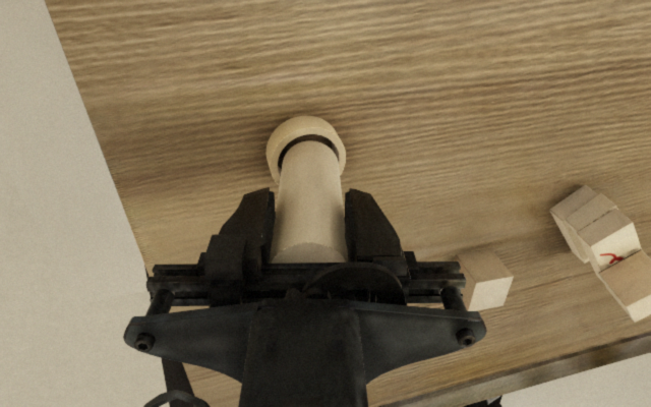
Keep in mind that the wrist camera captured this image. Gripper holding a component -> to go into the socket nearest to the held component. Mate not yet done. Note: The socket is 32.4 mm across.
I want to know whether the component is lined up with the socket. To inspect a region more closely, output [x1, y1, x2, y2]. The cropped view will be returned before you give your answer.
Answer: [230, 80, 420, 270]
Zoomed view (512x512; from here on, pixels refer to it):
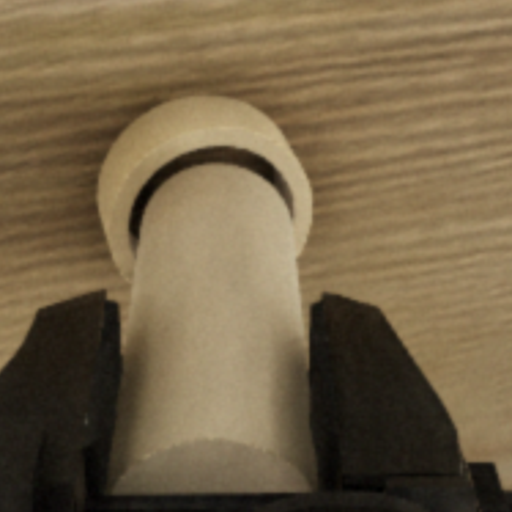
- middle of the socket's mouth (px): (212, 223)
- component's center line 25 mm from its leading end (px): (216, 295)
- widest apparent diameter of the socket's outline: 168 px
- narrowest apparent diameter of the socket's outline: 143 px
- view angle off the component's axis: 25°
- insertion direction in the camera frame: [-0.25, -0.56, 0.79]
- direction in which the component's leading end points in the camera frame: [-0.02, -0.49, 0.87]
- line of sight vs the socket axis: 33°
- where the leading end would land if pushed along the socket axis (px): (212, 223)
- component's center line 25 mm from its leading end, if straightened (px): (248, 305)

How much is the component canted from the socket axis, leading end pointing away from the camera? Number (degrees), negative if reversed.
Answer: 10

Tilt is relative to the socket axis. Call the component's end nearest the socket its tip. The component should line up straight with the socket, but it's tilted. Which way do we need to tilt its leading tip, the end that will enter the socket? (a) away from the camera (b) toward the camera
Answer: b

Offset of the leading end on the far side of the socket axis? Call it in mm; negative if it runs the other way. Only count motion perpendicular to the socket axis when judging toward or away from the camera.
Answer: 0

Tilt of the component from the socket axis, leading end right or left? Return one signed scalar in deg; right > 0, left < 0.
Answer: 10

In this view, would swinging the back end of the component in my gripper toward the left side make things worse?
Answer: Yes
